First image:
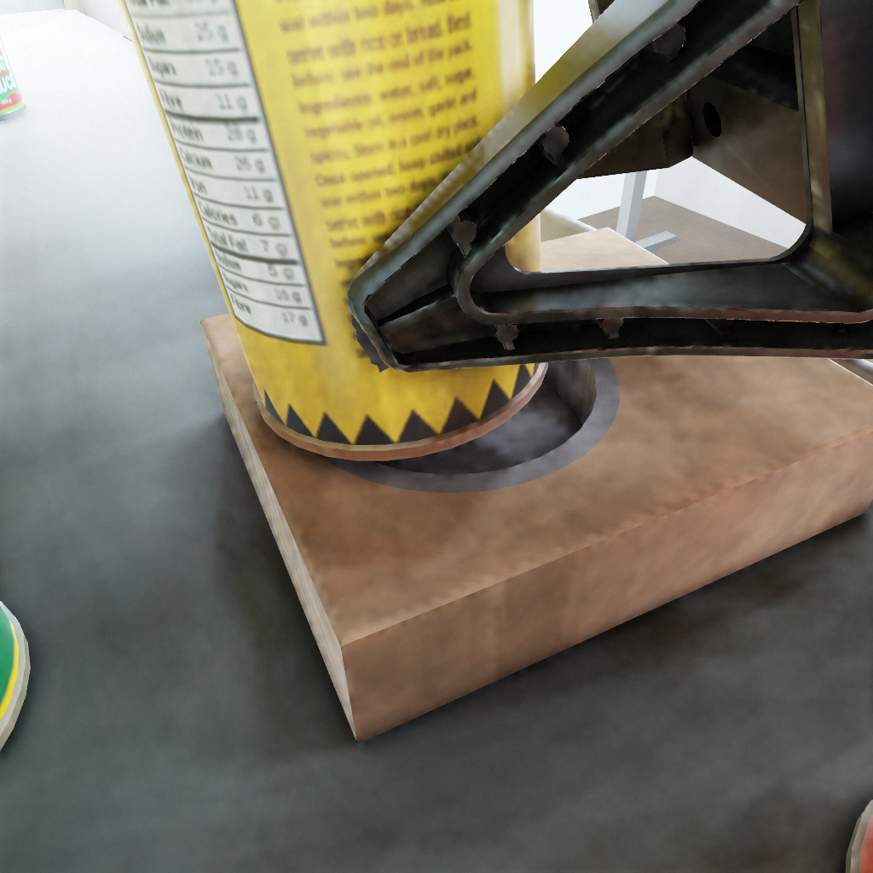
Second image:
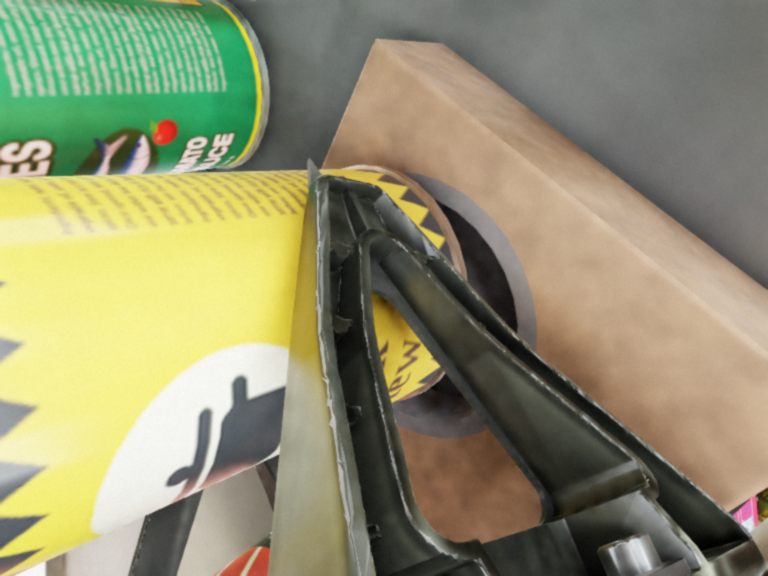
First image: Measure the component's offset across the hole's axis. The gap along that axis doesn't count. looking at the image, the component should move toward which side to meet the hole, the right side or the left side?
the right side
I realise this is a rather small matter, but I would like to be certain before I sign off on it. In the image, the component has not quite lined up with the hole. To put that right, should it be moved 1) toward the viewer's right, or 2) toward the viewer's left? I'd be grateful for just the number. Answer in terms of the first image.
1
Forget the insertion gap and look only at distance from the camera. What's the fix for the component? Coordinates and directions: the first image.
Move it away from the camera.
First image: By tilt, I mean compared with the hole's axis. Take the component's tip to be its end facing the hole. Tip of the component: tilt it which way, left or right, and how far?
6° to the left
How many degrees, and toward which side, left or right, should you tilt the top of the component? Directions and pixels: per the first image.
6 degrees, right
